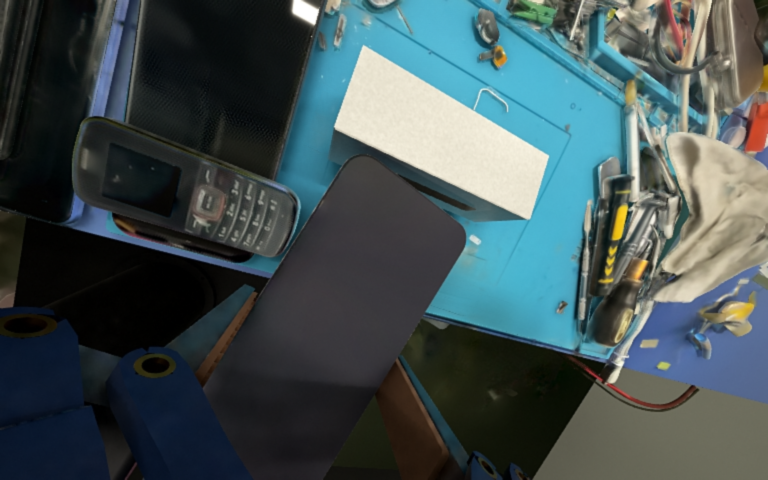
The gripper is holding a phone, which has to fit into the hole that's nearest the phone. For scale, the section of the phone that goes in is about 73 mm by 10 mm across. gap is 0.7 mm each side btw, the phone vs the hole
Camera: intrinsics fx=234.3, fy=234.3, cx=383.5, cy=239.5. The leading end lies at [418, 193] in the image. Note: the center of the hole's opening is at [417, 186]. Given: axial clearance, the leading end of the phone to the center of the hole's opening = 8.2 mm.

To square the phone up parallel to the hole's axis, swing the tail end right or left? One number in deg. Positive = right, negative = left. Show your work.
Leading end at [418, 193]
50 mm back along its center line: [363, 281]
If it were straight, that would be at [385, 292]
The difference has a component of 24.6 px left
At about 2.1 px/mm, that's 24.6 / 2.1 = 11.7 mm
Its tail end leans asin(11.7 / 50) = 14° that way, so its leading end points right
=> 14
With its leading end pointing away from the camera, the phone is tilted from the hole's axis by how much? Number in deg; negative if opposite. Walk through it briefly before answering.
If it were straight, the phone would be seen about 74° from end-on
It's seen about 75° from end-on
Its tail end leans 75 - 74 = 1° away from the camera, so its leading end points toward the camera
=> -1
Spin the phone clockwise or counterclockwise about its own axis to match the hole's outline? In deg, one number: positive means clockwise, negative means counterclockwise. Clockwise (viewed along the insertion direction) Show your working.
Across its leading end, its midline runs from [365, 152] to [462, 227]
Matched to the hole, that would run from [364, 153] to [464, 227]
So it's rolled about 4° clockwise
=> -4
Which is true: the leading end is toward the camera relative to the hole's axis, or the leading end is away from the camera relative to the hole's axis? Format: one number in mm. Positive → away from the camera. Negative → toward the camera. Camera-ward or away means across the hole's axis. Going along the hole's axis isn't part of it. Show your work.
Leading end at [418, 193], hole at [417, 186]
Gap along the axis ≈ 8.2 mm
Pushed straight in, it lands at [423, 177]
Its miss has a component of 10.6 px toward the camera
Scale that way ≈ 0.64 px/mm
Offset = 10.6 / 0.64 = 16.6 mm
=> -16.6
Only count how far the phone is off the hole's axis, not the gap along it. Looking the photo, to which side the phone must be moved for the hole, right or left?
Left
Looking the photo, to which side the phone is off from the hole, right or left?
Right
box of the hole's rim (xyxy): [353, 155, 477, 211]
